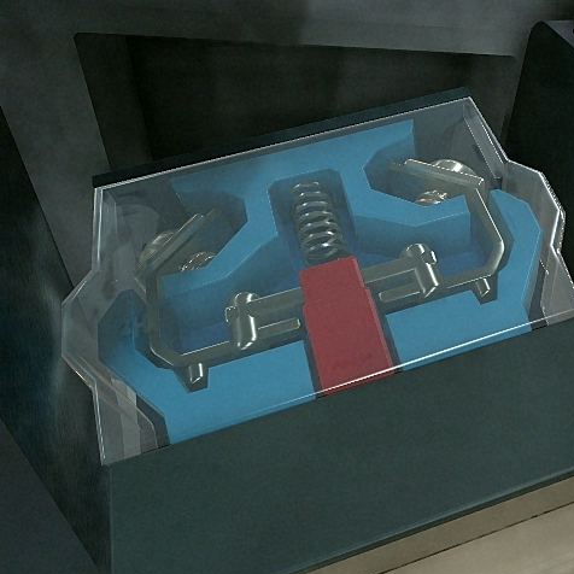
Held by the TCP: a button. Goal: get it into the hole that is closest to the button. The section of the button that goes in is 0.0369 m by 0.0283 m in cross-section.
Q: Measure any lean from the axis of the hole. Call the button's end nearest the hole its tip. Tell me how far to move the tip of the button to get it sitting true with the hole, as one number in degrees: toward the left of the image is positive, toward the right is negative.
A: -7°
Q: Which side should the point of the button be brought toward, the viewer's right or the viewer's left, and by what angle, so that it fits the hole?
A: The viewer's right, 7°
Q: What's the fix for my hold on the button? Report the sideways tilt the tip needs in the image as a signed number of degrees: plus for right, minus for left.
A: 7°
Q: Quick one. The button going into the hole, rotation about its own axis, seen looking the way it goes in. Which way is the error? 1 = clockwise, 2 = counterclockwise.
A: 2
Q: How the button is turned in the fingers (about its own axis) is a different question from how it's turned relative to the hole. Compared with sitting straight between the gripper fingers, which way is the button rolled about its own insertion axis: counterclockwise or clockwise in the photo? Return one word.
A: counterclockwise
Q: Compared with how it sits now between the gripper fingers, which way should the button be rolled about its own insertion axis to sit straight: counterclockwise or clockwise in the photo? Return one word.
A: clockwise
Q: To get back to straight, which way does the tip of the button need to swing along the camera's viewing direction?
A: Away from the camera
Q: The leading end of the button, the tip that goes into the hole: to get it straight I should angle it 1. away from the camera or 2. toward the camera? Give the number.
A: 1
